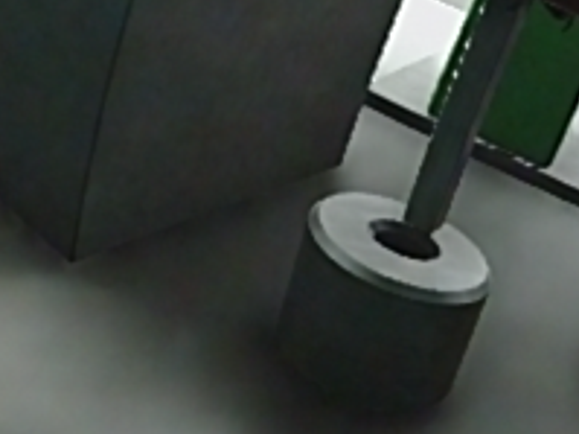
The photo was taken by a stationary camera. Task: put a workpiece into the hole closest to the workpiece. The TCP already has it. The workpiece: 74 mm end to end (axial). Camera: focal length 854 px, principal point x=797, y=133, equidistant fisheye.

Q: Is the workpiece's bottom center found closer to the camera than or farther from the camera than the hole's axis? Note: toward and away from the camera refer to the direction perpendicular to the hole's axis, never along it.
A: farther
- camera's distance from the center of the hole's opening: 19.3 cm
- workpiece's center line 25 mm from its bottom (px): x=458, y=125
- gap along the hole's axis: 1.7 mm

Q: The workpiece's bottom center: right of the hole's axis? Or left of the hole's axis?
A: right

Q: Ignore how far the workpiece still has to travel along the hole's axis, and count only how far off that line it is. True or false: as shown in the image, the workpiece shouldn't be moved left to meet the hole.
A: False
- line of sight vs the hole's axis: 66°
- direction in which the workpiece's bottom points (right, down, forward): [-0.43, 0.89, 0.12]
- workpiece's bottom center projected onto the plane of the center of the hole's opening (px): x=419, y=231
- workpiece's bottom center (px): x=421, y=224
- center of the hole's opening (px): x=404, y=239
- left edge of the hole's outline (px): x=370, y=225
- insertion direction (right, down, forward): [-0.45, 0.88, 0.11]
